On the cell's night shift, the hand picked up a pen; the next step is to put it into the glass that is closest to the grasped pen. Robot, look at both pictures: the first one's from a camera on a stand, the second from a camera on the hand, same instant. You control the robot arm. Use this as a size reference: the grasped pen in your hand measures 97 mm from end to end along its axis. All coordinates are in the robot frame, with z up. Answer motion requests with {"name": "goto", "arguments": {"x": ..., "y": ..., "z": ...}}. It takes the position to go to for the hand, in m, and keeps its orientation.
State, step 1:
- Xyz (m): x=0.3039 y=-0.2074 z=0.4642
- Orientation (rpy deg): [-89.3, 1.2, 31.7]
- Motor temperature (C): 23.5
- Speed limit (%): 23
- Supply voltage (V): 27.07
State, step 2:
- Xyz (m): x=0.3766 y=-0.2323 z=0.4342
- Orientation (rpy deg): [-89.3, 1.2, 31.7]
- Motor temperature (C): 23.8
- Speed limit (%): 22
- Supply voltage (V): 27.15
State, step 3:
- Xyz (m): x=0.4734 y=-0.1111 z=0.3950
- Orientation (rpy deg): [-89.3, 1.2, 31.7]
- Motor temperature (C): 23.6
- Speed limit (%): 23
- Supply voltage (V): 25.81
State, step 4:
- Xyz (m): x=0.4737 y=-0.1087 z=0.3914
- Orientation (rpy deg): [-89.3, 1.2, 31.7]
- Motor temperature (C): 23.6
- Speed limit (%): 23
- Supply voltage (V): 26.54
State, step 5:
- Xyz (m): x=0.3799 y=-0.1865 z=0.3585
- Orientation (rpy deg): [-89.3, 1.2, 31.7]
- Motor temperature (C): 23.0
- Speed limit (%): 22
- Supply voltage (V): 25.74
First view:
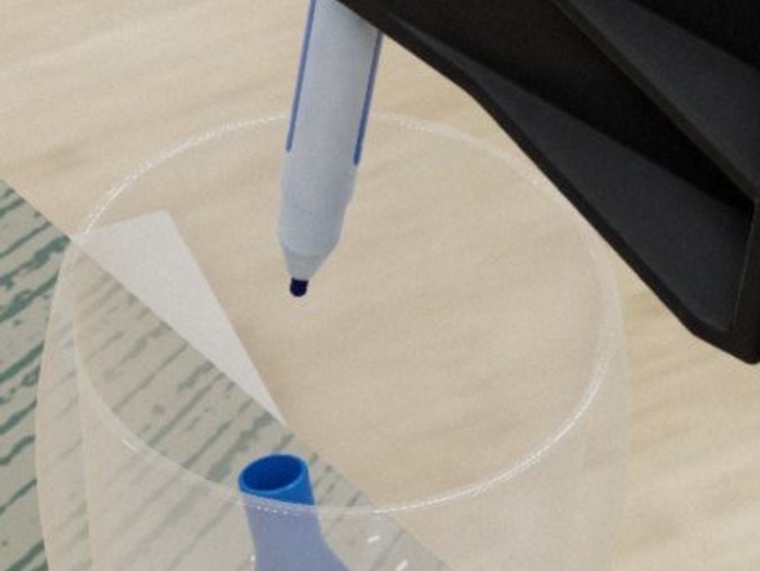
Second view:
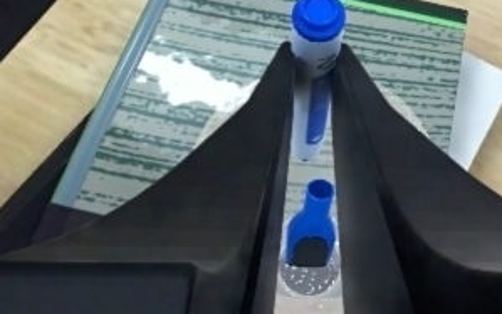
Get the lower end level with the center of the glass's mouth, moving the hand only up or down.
{"name": "goto", "arguments": {"x": 0.3799, "y": -0.1865, "z": 0.3573}}

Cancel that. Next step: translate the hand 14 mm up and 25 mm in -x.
{"name": "goto", "arguments": {"x": 0.3549, "y": -0.1865, "z": 0.3725}}

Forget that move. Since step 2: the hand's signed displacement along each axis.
x=0.0033 y=0.0458 z=-0.0757
